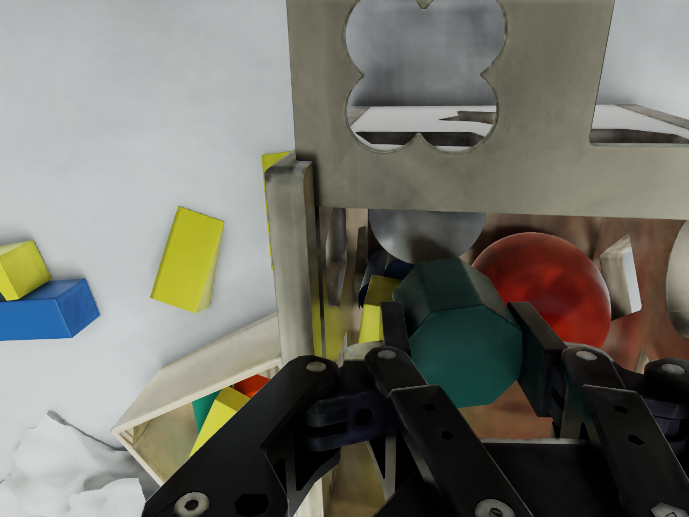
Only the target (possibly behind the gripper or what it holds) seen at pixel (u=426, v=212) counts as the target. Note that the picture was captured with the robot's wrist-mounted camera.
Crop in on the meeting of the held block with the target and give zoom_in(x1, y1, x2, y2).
zoom_in(240, 80, 570, 410)
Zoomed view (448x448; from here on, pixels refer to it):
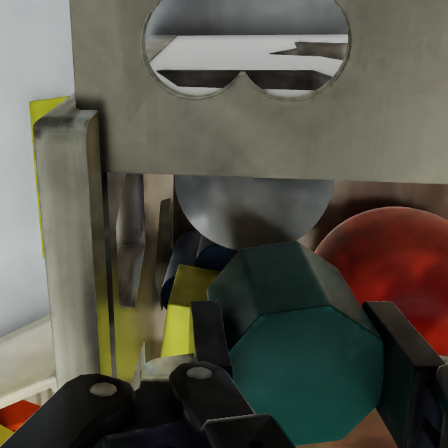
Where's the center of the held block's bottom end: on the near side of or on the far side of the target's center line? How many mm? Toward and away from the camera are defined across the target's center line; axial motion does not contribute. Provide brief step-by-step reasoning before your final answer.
Leading end at (274, 302), target at (252, 180)
Gap along the axis ≈ 31.5 mm
Pushed straight on, it lands at (273, 257)
Its miss has a component of 76.9 px to the far side
Scale that way ≈ 2.84 px/mm
Offset = 76.9 / 2.84 = 27.1 mm
Answer: 27.1 mm to the far side
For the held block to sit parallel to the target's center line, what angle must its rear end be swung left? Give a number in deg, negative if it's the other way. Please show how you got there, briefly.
Leading end at (274, 302)
30 mm back along its center line: (293, 357)
If it were straight, that would be at (276, 361)
The difference has a component of 17.3 px right
At about 4.11 px/mm, that's 17.3 / 4.11 = 4.2 mm
Its rear end leans asin(4.2 / 30) = 8° that way, so its leading end points left
Answer: 8
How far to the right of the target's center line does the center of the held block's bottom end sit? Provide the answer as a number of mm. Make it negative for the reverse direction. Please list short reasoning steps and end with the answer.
Leading end at (274, 302), target at (252, 180)
Gap along the axis ≈ 31.5 mm
Pushed straight on, it lands at (273, 257)
Its miss has a component of 21.4 px right
Scale that way ≈ 3.1 px/mm
Offset = 21.4 / 3.1 = 6.9 mm
Answer: 6.9
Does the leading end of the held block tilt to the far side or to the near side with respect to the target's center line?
Far side
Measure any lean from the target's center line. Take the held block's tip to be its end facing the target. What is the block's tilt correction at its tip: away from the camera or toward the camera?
The tip needs 2° toward the camera.
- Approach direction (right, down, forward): [0.17, -0.40, 0.90]
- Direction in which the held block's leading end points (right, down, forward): [0.03, -0.36, 0.93]
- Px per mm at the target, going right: 3.2
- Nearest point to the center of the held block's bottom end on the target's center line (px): (250, 216)
